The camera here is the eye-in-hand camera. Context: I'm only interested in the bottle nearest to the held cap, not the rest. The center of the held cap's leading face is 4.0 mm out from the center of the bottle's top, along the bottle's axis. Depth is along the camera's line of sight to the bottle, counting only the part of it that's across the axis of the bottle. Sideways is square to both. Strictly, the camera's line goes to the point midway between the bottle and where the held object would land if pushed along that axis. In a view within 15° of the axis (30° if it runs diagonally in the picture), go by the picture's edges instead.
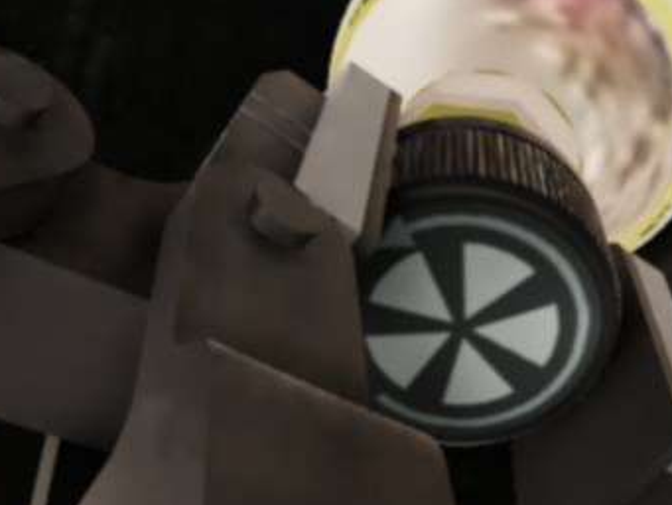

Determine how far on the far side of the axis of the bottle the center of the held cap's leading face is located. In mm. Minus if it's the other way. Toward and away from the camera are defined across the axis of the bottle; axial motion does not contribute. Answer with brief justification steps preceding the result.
Leading end at (460, 248), bottle at (466, 198)
Gap along the axis ≈ 4.0 mm
Pushed straight on, it lands at (466, 236)
Its miss has a component of 33.2 px further from the camera
Scale that way ≈ 8.11 px/mm
Offset = 33.2 / 8.11 = 4.1 mm
=> 4.1
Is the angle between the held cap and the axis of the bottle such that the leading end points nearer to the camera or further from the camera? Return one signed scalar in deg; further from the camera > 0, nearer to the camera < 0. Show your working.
Leading end at (460, 248)
10 mm back along its center line: (461, 294)
If it were straight, that would be at (443, 283)
The difference has a component of 2.7 px further from the camera
At about 8.8 px/mm, that's 2.7 / 8.8 = 0.3 mm
Its back end leans asin(0.3 / 10) = 2° that way, so its leading end points nearer to the camera
=> -2
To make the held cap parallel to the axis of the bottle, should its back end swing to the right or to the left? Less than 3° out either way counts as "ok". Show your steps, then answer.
Leading end at (460, 248)
10 mm back along its center line: (461, 294)
If it were straight, that would be at (443, 283)
The difference has a component of 21.0 px to the right
At about 9.82 px/mm, that's 21.0 / 9.82 = 2.1 mm
Its back end leans asin(2.1 / 10) = 12° that way, so its leading end points to the left
=> left
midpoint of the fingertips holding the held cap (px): (457, 257)
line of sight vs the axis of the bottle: 21°
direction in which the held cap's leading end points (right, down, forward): [-0.02, -0.38, 0.92]
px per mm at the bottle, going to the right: 8.8
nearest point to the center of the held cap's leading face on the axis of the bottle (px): (459, 209)
